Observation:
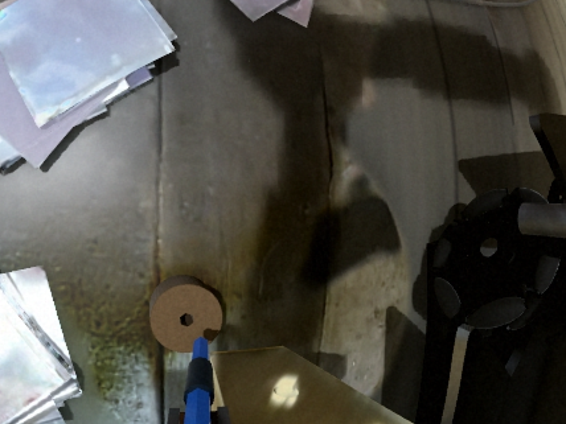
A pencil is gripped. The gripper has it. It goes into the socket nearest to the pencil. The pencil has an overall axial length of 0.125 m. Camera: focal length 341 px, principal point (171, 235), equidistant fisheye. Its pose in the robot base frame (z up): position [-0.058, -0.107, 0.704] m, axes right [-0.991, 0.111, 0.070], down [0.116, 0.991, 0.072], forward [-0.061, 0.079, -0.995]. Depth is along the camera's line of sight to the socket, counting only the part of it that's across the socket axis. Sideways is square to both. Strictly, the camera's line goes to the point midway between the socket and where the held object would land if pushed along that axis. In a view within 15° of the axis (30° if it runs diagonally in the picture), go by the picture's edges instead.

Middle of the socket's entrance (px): (186, 319)
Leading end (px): (201, 343)
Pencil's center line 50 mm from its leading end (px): (200, 371)
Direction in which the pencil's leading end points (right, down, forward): [0.09, 0.05, 0.99]
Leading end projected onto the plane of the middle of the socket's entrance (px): (193, 325)

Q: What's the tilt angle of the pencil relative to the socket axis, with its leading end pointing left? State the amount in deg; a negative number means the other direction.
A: -6.3

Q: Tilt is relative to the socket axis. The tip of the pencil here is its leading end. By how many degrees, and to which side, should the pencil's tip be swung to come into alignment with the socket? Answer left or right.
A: 6.3 degrees, left

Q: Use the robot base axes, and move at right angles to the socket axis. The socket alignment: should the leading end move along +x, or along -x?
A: +x

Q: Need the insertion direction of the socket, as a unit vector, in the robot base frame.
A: [0.00, 0.00, -1.00]

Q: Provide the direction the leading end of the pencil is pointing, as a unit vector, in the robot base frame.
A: [-0.15, 0.14, -0.98]

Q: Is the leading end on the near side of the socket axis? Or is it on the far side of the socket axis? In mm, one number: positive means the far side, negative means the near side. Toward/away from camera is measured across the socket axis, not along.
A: 5.6

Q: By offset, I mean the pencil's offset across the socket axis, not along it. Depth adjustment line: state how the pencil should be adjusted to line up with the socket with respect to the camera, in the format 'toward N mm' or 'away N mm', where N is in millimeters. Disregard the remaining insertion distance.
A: toward 5.6 mm

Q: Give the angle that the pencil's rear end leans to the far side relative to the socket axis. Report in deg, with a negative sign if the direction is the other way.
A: -9.8

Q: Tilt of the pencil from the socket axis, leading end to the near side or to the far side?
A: Far side

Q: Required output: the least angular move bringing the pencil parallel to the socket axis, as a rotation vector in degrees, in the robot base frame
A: [-8, -8, 0]
